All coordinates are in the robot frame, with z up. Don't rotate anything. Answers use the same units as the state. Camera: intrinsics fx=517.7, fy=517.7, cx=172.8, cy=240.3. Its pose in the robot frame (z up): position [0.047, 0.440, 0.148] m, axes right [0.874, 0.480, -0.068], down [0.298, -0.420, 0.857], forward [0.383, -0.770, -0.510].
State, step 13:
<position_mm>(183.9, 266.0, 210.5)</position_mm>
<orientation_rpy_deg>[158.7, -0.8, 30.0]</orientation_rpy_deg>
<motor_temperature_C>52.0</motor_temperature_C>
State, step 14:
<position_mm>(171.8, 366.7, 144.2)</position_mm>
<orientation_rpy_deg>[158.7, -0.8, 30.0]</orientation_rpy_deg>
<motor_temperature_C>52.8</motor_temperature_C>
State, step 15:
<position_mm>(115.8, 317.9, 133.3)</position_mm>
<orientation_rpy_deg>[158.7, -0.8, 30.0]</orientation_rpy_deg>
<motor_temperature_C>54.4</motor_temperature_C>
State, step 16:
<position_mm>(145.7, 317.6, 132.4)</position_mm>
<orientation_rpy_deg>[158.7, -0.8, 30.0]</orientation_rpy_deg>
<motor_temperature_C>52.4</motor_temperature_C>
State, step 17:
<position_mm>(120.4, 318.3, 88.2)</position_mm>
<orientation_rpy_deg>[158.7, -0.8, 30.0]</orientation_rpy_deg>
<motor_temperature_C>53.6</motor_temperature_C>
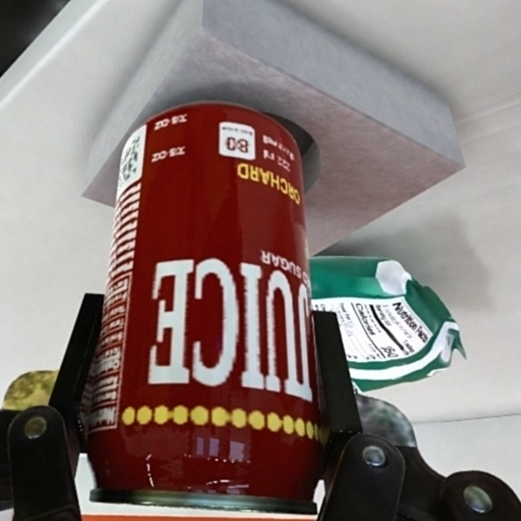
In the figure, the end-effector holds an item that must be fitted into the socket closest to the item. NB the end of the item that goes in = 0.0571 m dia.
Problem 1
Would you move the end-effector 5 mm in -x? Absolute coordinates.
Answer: (115.4, 318.3, 88.2)
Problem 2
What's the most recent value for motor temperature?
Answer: 53.6 C
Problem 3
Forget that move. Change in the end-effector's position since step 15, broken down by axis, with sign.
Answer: (4.6, 0.4, -45.1)
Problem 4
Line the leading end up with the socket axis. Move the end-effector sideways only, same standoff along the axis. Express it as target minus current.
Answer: (14.5, -7.0, 0.0)
